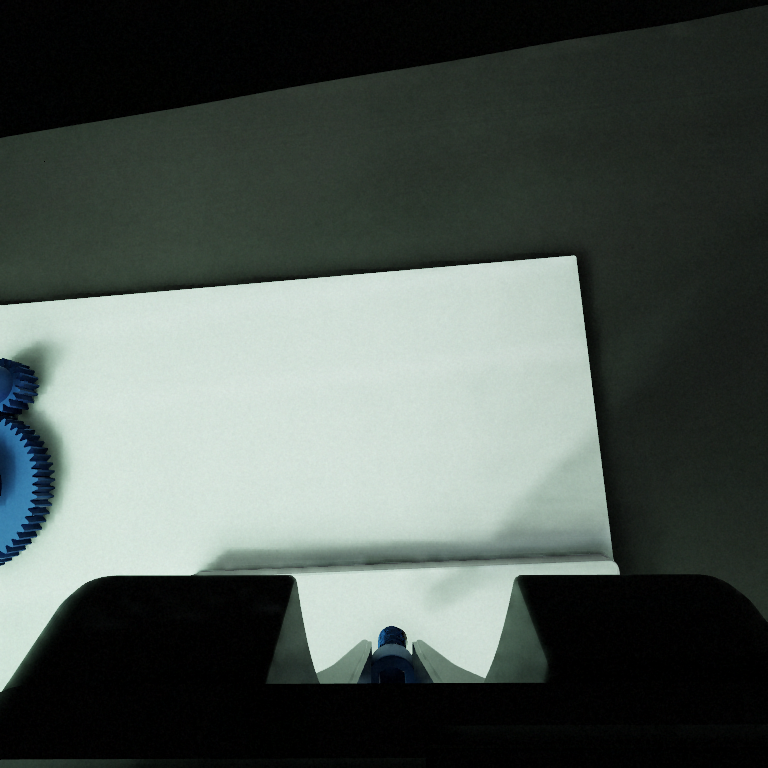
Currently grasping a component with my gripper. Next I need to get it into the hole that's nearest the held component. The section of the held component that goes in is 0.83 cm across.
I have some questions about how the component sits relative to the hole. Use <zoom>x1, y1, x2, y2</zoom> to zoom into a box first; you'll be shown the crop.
<zoom>320, 570, 460, 710</zoom>
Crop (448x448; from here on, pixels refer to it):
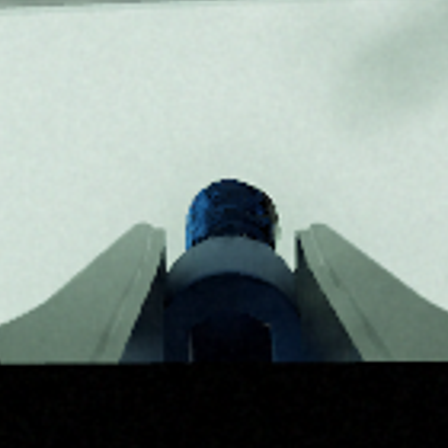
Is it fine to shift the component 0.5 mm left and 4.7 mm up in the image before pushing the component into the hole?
No. That move goes the wrong way. Tilt the component's tail end 4 deg left and 5 deg up in the image, pivoting on its leading end. Move the component 0.5 mm left and 4.7 mm down in the image. Then push it straight in.
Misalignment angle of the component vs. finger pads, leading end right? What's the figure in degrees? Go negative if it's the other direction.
+1
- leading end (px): (229, 220)
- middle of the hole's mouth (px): (236, 227)
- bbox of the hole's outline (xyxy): [193, 181, 280, 274]
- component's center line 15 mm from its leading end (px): (228, 284)
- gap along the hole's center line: 15.6 mm
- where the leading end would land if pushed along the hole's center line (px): (241, 180)
